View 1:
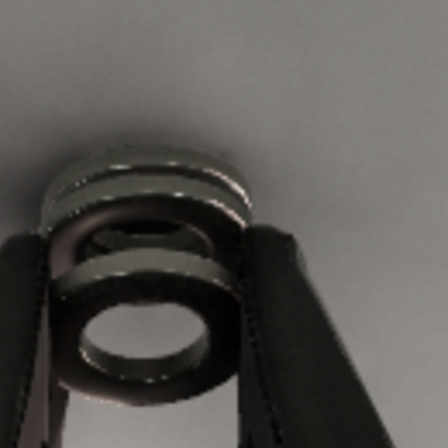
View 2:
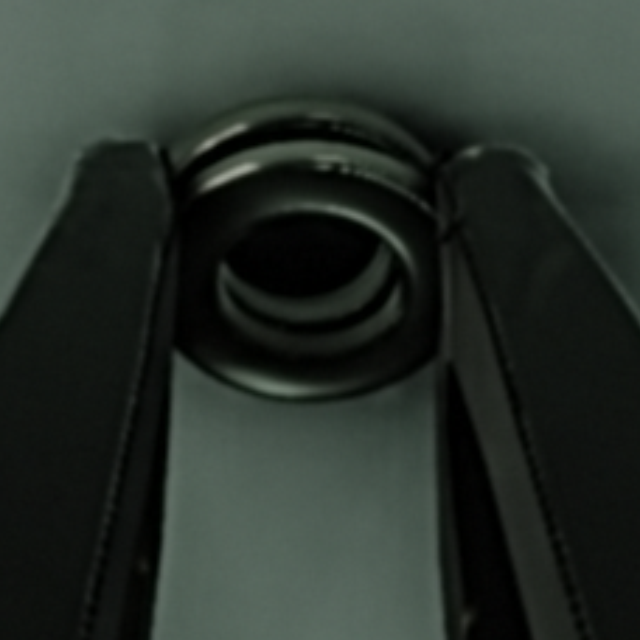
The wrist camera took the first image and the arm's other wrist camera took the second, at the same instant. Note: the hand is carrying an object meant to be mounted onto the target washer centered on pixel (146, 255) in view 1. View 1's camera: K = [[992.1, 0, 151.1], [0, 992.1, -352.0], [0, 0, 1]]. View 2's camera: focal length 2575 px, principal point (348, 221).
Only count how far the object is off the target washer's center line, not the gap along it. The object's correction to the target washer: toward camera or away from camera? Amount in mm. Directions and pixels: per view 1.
Toward camera, 1.9 mm.
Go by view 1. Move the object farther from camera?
No
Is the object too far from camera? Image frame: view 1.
Yes
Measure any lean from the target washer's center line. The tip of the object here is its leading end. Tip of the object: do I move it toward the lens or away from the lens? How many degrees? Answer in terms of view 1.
Toward the lens, 7°
